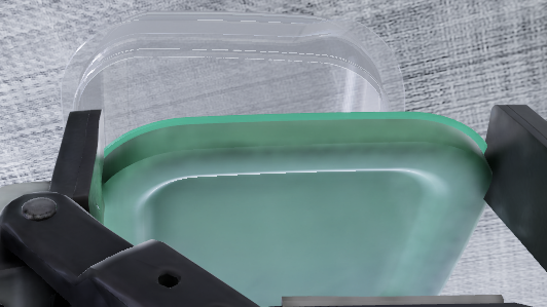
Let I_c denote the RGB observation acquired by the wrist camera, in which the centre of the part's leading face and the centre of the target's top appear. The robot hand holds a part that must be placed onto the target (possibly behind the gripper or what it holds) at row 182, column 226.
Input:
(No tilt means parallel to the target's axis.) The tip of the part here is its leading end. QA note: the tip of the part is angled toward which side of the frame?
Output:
Left

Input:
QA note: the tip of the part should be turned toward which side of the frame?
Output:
Right

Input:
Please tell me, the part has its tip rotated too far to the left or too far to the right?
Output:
Too far to the left.

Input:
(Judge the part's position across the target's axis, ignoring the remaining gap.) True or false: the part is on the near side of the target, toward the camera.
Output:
True

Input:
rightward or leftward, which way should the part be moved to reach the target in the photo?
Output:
leftward

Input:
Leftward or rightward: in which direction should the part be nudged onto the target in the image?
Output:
Leftward

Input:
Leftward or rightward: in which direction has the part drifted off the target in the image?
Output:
Rightward

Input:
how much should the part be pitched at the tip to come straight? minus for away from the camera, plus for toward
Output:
-12°
